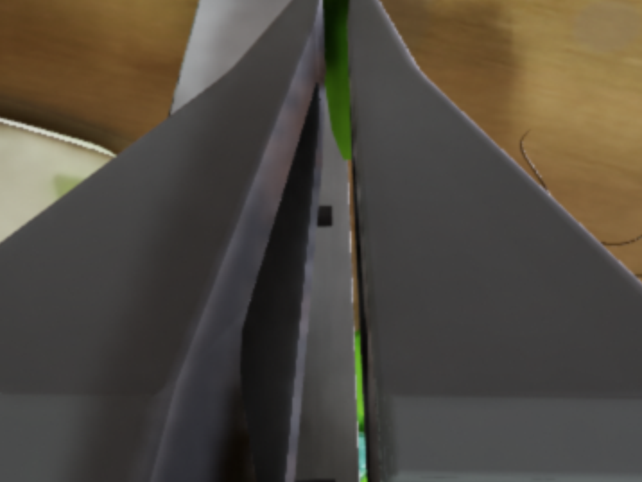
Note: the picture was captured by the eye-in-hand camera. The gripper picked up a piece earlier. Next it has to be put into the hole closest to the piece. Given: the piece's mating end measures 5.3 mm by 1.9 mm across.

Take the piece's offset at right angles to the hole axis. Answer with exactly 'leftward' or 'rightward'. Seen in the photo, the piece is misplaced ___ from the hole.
rightward

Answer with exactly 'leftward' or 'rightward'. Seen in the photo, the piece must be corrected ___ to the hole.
leftward

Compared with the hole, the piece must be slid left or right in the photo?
Left

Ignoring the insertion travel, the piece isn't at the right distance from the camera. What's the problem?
It's too far from the camera.

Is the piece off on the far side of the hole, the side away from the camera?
Yes

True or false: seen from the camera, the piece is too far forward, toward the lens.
False

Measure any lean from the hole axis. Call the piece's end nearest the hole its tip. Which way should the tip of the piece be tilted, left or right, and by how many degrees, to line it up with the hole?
Left, 5 degrees
